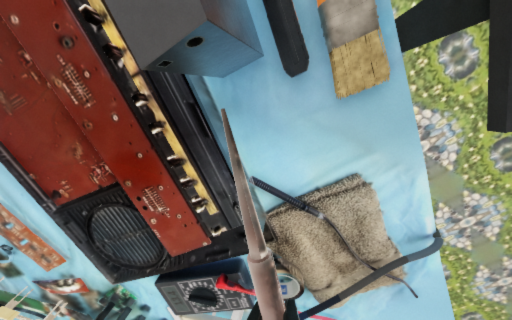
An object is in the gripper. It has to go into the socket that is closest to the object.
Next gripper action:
Swing the object's rear end 9 degrees right and 10 degrees away from the camera, pivoting on its leading end. Move the object 1.8 mm away from the camera. Then slide it straight in.

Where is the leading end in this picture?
(222, 109)

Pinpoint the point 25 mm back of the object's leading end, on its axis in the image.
(236, 162)

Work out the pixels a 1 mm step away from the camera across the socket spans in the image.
1.2

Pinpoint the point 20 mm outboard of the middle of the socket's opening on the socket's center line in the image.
(215, 91)

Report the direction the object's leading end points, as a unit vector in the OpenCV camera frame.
[-0.23, -0.97, -0.08]

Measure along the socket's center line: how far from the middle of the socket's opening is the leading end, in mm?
28.2 mm

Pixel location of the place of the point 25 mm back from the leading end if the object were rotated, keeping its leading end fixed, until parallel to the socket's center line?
(243, 158)

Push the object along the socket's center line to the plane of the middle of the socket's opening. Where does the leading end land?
(193, 40)

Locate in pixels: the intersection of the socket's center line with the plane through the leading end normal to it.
(223, 109)

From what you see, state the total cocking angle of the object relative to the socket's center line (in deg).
14 degrees
